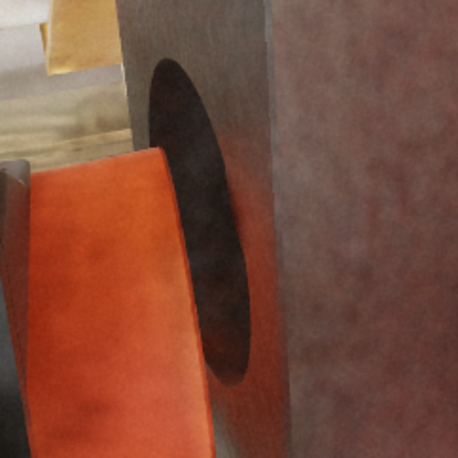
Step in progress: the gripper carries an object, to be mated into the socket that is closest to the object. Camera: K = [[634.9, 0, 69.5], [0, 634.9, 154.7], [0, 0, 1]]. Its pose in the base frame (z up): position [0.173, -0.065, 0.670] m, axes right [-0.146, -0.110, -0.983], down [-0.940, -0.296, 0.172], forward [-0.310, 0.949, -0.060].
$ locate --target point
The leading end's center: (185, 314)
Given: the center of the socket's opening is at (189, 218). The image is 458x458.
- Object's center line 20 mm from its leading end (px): (94, 325)
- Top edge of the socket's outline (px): (155, 67)
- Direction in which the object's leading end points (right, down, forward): [0.99, -0.14, -0.09]
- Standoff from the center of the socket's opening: 6.4 mm
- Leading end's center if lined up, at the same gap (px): (162, 223)
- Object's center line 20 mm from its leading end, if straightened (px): (94, 332)
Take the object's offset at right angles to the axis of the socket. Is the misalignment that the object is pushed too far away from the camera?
No
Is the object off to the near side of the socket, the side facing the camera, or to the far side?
near
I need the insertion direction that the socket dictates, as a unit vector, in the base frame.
[0.00, 0.00, -1.00]
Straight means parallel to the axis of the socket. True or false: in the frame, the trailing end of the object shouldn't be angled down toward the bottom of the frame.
False
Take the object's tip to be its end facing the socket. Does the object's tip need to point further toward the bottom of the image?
No
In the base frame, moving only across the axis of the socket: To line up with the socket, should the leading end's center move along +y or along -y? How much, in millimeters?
14.1 mm +y
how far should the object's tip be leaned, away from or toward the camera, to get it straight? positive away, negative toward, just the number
+8°
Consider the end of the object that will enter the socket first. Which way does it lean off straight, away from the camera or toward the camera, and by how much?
Toward the camera, 8°
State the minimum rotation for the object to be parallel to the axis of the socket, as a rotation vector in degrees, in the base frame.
[9, 1, 0]
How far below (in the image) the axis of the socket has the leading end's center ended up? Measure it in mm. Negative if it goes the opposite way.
20.5
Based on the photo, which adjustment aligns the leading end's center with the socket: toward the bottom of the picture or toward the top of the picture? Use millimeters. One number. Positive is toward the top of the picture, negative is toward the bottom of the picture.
20.5
